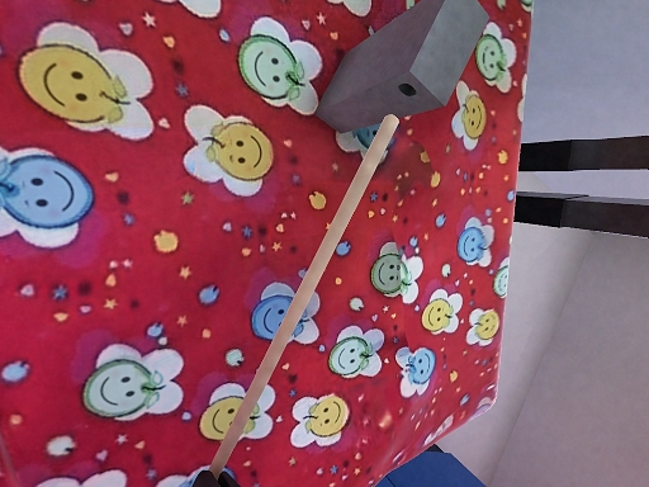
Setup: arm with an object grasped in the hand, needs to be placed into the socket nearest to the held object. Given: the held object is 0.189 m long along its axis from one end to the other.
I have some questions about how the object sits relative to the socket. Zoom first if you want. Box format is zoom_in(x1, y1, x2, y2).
zoom_in(300, 50, 470, 220)
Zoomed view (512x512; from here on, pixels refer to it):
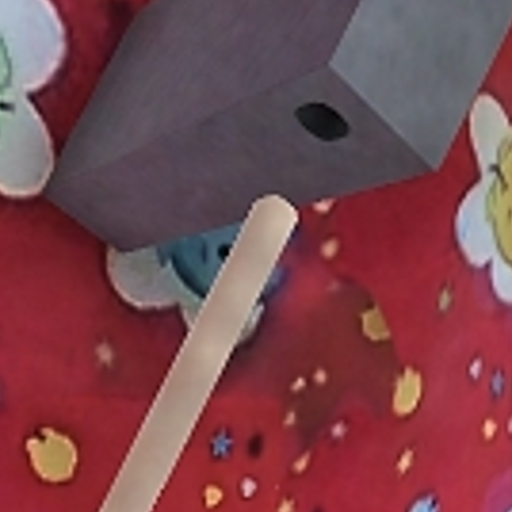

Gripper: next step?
Shift the object 2.5 mm to the near side. Then slide it straight in.
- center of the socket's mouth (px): (322, 121)
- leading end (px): (278, 206)
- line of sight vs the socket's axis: 59.3°
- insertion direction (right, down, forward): [0.45, -0.89, 0.05]
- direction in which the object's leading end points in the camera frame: [0.45, -0.89, 0.03]
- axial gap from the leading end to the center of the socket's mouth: 9.4 mm
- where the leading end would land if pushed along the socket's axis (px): (315, 132)
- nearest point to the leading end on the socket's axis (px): (284, 197)
